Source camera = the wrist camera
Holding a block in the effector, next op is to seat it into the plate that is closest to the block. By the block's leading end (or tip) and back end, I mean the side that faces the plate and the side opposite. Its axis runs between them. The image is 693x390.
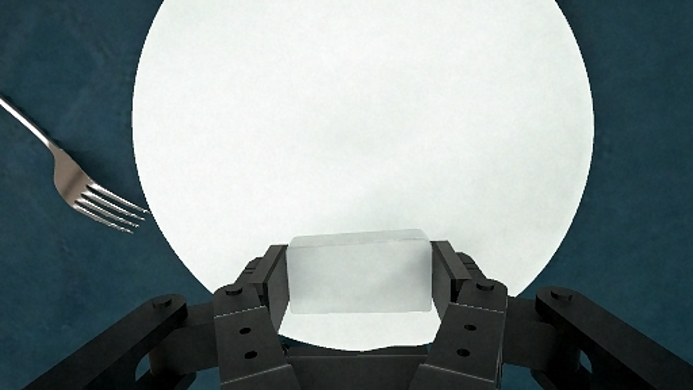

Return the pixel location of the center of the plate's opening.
(342, 169)
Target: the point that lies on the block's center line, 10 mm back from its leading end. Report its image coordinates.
(359, 275)
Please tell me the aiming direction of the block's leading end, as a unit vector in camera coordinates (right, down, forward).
[0.03, -0.25, 0.97]
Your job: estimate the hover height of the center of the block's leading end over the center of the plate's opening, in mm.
27.4 mm
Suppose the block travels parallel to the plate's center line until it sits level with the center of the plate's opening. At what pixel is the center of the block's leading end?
(366, 235)
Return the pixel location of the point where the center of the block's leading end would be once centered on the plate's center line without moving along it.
(331, 188)
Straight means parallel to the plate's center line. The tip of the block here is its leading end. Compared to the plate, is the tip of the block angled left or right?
Left.
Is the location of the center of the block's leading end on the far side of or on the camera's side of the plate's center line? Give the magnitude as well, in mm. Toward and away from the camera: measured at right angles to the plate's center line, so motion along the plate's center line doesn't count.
far side, 27.7 mm
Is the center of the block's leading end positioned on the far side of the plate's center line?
yes
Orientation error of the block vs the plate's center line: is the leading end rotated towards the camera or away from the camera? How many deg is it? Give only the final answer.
away, 7°
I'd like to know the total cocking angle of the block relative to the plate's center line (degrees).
9°
